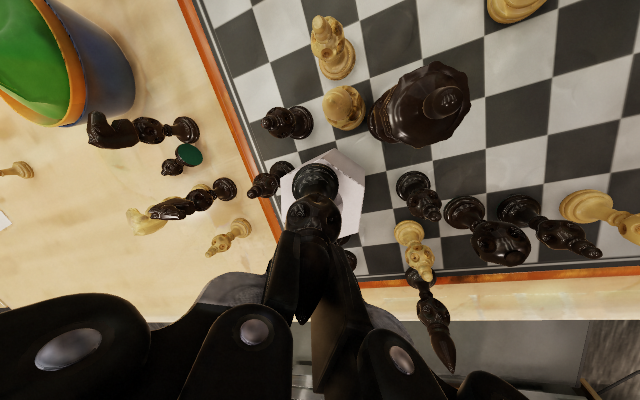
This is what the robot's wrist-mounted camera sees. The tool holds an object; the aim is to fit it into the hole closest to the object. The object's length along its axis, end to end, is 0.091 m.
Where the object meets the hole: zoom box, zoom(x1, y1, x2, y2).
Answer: zoom(110, 60, 450, 400)
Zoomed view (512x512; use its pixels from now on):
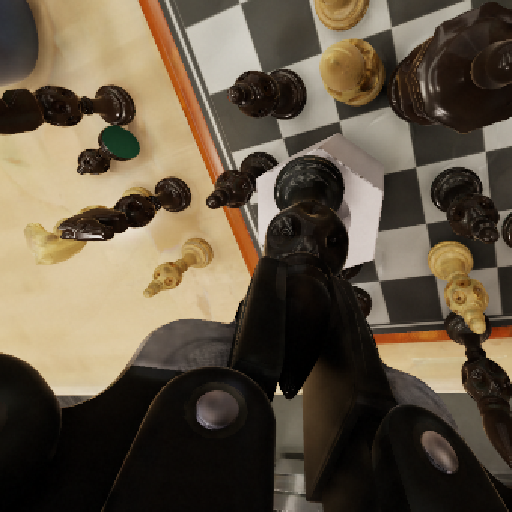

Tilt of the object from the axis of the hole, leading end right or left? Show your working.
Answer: Leading end at (310, 188)
50 mm back along its center line: (304, 254)
If it were straight, that would be at (271, 237)
The difference has a component of 32.2 px right
At about 3.25 px/mm, that's 32.2 / 3.25 = 9.9 mm
Its tail end leans asin(9.9 / 50) = 11° that way, so its leading end points left
Answer: left

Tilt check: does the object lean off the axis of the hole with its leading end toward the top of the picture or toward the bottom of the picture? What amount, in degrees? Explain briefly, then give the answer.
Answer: Leading end at (310, 188)
50 mm back along its center line: (304, 254)
If it were straight, that would be at (271, 237)
The difference has a component of 15.5 px toward the bottom of the picture
At about 2.98 px/mm, that's 15.5 / 2.98 = 5.2 mm
Its tail end leans asin(5.2 / 50) = 6° that way, so its leading end points toward the top of the picture
Answer: up, 6 degrees

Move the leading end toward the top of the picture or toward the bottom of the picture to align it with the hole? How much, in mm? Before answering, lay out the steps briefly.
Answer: Leading end at (310, 188), hole at (315, 219)
Gap along the axis ≈ 4.9 mm
Pushed straight in, it lands at (312, 184)
Its miss has a component of 34.5 px toward the top of the picture
Scale that way ≈ 1.95 px/mm
Offset = 34.5 / 1.95 = 17.7 mm
Answer: down, 17.7 mm
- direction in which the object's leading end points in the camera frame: [0.01, -0.47, 0.89]
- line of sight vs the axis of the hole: 26 degrees
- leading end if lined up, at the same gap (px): (313, 223)
